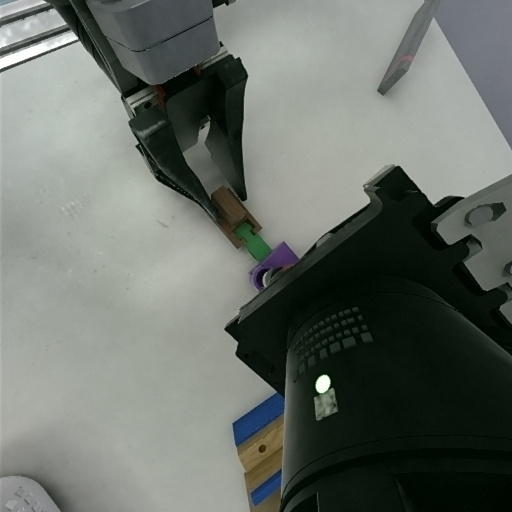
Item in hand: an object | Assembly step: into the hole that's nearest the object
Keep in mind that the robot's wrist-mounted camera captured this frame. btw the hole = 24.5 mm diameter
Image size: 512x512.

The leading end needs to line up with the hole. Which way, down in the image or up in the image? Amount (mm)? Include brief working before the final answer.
Leading end at [271, 280], hole at [267, 279]
Gap along the axis ≈ 25.9 mm
Pushed straight in, it lands at [265, 279]
Its miss has a component of 0.6 px down in the image
Scale that way ≈ 0.84 px/mm
Offset = 0.6 / 0.84 = 0.7 mm
So: Up, 0.7 mm
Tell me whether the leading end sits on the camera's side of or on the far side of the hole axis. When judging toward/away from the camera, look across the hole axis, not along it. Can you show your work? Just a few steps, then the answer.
Leading end at [271, 280], hole at [267, 279]
Gap along the axis ≈ 25.9 mm
Pushed straight in, it lands at [265, 279]
Its miss has a component of 2.0 px towards the camera
Scale that way ≈ 0.8 px/mm
Offset = 2.0 / 0.8 = 2.5 mm
So: Camera's side
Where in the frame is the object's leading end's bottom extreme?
[269, 289]
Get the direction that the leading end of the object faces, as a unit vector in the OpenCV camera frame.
[-0.30, 0.11, 0.95]
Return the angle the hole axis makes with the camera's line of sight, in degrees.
16°
